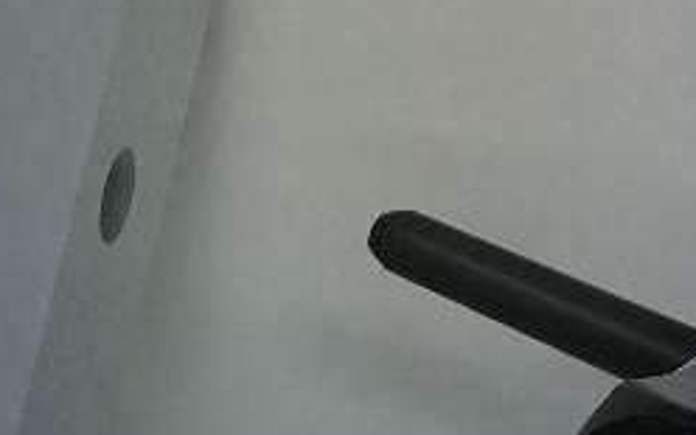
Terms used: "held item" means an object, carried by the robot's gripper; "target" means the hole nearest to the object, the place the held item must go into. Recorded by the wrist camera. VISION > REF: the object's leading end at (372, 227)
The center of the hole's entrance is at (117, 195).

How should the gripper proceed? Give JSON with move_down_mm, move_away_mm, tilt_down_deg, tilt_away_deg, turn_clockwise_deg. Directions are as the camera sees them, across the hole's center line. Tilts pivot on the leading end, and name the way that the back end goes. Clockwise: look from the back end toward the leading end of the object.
{"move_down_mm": 1.6, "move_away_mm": 0.1, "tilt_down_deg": -13, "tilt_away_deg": 5, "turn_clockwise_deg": 0}

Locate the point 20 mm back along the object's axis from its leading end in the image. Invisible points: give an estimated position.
(515, 291)

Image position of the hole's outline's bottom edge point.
(107, 244)

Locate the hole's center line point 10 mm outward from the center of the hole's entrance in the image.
(193, 209)

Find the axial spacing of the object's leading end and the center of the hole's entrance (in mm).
33.0

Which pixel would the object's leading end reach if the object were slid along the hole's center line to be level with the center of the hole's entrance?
(120, 183)

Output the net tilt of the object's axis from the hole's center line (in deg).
14
